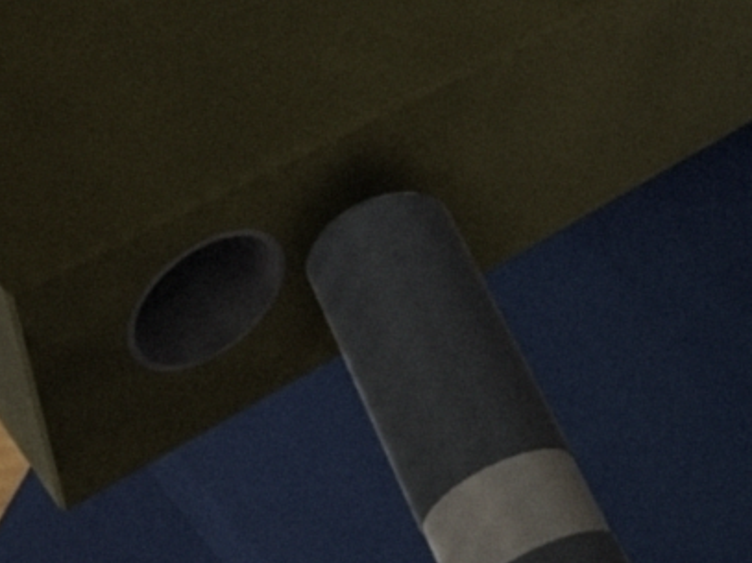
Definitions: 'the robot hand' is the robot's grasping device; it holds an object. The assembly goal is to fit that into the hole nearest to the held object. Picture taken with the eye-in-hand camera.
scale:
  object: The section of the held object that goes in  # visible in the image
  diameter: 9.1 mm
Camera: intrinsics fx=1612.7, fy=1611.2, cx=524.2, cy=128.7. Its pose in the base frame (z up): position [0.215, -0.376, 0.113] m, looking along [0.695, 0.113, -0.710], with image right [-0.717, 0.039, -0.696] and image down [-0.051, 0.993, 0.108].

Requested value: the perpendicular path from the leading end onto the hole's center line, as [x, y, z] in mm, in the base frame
[3.3, 5.3, 7.7]
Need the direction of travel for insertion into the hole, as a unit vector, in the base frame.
[0.85, -0.53, 0.00]
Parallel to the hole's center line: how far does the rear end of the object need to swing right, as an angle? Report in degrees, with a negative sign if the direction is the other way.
15
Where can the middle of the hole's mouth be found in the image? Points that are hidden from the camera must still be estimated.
(208, 301)
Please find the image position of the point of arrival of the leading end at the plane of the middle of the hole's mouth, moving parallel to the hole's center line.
(341, 200)
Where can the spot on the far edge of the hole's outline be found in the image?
(241, 333)
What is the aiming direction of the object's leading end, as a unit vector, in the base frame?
[0.70, -0.69, -0.16]
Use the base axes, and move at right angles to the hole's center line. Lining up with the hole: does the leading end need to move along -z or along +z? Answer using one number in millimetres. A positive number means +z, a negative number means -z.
7.7
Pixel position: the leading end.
(374, 234)
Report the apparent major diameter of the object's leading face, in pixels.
153 px
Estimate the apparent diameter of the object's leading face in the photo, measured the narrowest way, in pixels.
78 px
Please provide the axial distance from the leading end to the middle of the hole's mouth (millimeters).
3.5 mm
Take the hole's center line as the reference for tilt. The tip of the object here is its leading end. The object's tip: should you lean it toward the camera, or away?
away
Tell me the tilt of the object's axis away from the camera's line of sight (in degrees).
59 deg
